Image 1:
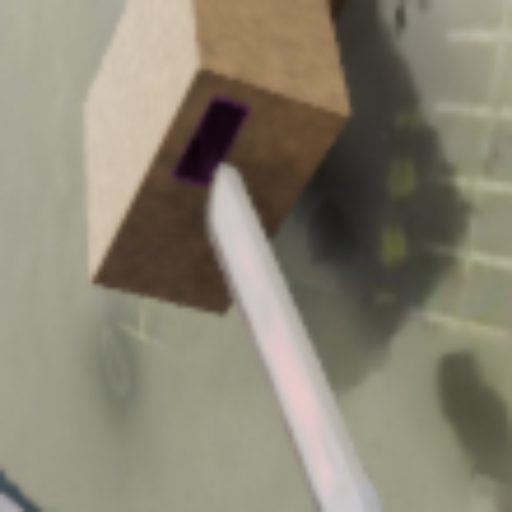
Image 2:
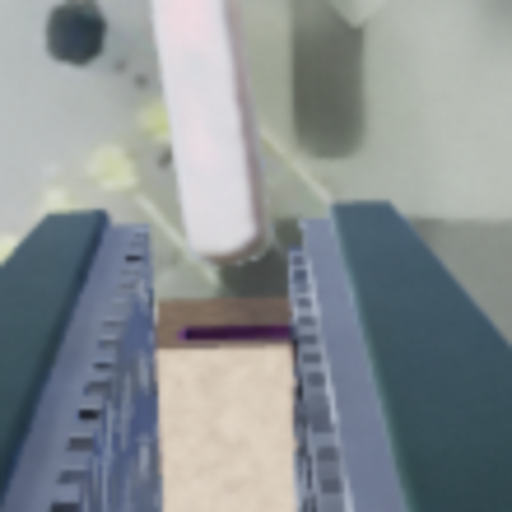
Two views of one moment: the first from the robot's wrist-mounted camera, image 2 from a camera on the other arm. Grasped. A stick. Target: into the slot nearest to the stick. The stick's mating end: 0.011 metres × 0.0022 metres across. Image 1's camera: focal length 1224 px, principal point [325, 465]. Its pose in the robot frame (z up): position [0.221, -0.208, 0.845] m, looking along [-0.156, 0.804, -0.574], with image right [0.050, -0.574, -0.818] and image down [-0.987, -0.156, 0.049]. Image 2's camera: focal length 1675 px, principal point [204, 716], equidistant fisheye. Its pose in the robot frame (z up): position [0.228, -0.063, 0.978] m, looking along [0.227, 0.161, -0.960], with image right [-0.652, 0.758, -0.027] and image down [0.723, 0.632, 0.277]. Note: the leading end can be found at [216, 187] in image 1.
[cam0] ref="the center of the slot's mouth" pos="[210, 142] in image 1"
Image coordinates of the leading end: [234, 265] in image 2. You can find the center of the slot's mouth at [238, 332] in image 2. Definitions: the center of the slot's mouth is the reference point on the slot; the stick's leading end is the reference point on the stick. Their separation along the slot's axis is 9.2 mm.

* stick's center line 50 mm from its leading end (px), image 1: [334, 477]
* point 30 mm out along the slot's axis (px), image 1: [228, 305]
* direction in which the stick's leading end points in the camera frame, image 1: [-0.31, -0.77, 0.56]
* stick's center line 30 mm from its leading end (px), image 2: [199, 33]
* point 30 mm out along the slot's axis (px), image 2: [231, 105]
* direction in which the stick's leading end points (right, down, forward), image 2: [0.14, 0.92, 0.37]
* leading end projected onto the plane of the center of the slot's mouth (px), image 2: [236, 332]
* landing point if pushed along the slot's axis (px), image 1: [211, 141]
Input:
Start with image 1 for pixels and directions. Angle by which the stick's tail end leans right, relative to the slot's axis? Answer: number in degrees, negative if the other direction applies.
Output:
11
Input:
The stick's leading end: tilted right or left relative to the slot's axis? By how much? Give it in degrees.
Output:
left, 11°
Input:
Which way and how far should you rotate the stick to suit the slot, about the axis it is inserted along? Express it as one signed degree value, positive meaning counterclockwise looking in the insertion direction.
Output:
-12°
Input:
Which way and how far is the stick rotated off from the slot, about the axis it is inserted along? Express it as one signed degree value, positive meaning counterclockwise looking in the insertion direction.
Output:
+12°
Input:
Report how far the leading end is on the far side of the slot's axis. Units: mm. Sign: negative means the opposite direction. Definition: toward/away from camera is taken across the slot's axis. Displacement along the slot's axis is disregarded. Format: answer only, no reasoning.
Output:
-0.3
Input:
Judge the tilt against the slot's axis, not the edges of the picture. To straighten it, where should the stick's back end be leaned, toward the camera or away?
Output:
It should be leaned away from the camera.
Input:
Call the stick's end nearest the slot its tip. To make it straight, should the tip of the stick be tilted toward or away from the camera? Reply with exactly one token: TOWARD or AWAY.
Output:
TOWARD
